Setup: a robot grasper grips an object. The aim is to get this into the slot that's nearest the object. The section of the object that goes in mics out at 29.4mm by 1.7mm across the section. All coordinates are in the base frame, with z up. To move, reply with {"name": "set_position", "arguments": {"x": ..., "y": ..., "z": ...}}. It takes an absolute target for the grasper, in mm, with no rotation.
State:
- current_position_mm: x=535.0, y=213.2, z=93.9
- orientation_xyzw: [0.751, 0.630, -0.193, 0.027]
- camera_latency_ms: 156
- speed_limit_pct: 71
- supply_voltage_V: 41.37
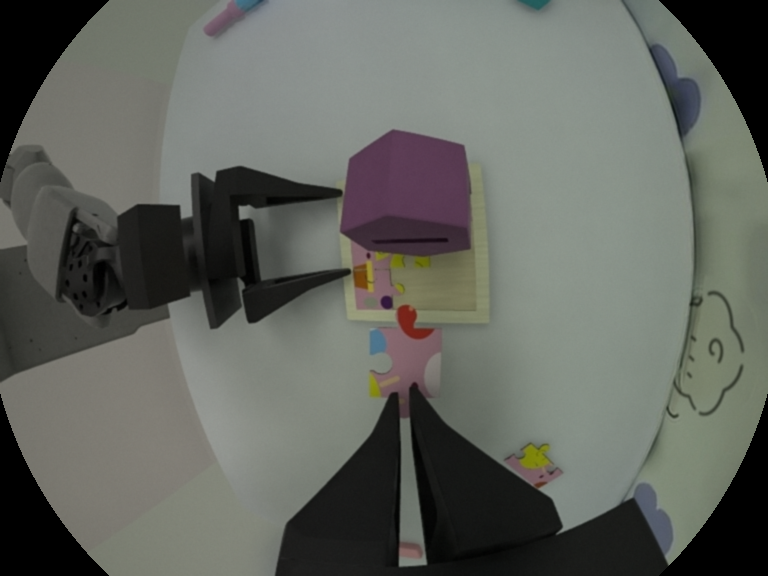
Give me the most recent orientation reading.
[0.751, 0.630, -0.193, 0.027]
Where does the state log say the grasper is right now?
x=535.0, y=213.2, z=93.9
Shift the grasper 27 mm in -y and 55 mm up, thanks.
{"name": "set_position", "arguments": {"x": 535.0, "y": 186.2, "z": 148.9}}
